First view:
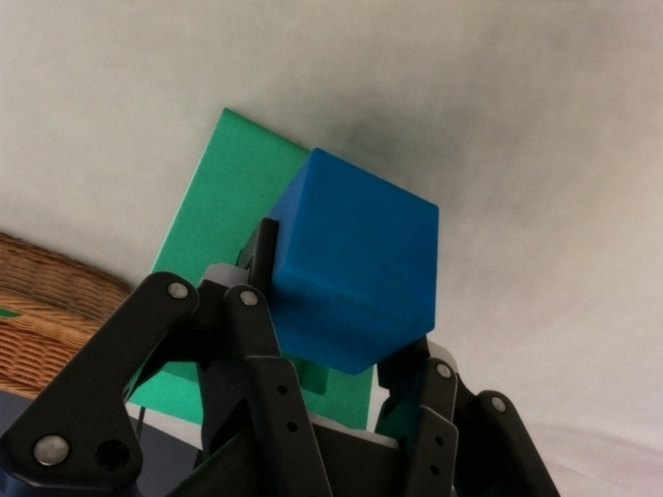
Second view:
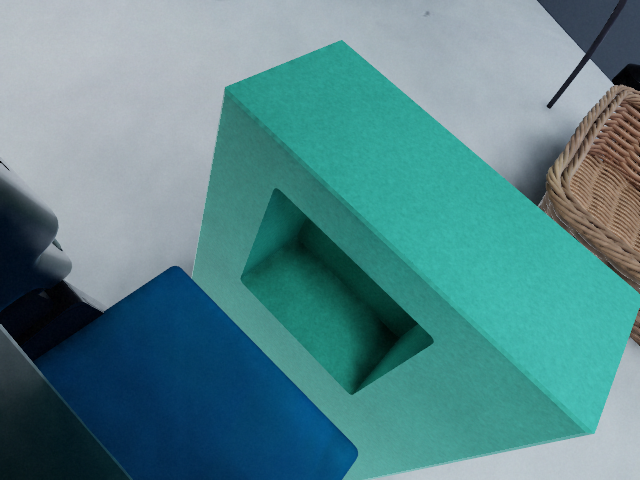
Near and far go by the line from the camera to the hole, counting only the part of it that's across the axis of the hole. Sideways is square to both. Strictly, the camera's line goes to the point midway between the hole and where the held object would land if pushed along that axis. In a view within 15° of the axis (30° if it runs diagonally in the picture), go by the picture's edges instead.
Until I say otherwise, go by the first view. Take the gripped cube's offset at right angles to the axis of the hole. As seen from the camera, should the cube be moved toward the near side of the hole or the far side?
far
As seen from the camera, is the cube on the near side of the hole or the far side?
near
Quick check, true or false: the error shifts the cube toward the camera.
True
